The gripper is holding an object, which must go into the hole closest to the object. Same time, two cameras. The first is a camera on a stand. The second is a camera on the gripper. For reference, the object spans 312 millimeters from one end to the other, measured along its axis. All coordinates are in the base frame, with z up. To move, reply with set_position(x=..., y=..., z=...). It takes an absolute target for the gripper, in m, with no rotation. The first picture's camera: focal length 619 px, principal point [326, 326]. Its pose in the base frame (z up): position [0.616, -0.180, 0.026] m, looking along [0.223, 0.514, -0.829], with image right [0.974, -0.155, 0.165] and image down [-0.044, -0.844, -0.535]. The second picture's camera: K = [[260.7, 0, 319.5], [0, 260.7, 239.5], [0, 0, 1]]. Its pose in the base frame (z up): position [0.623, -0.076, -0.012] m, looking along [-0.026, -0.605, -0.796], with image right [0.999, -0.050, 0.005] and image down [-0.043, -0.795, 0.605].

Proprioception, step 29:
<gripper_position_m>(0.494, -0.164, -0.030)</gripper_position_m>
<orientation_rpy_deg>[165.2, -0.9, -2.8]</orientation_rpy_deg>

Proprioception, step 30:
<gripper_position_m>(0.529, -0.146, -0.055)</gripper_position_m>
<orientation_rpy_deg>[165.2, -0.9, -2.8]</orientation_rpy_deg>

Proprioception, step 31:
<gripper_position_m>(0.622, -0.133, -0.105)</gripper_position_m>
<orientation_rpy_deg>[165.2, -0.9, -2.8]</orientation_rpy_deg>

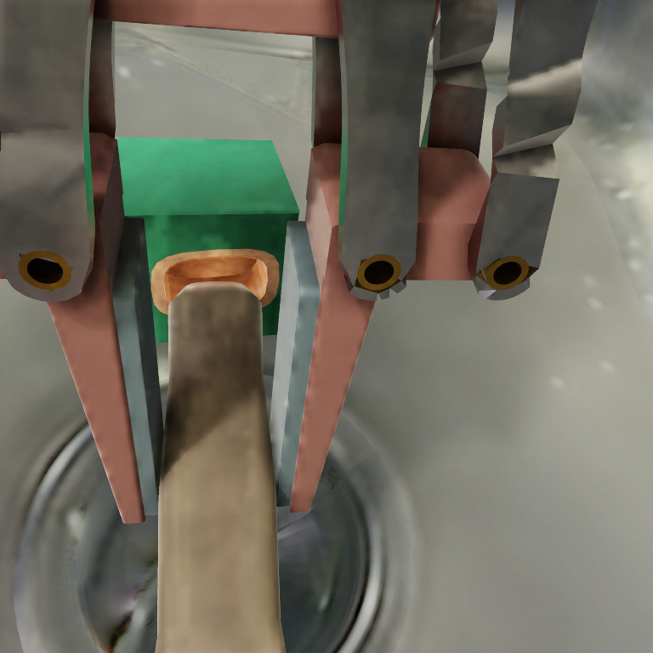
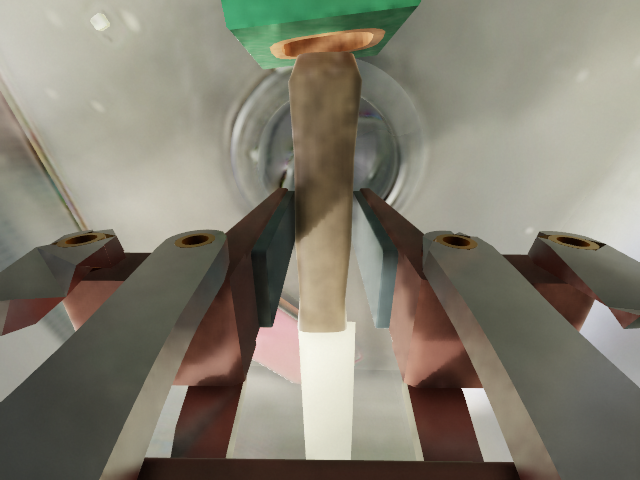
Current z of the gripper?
-0.105 m

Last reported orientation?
[165.2, -0.9, -2.8]

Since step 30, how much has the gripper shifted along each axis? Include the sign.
(0.093, 0.013, -0.050)

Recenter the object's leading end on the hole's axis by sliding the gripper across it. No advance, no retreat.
set_position(x=0.622, y=-0.132, z=-0.102)
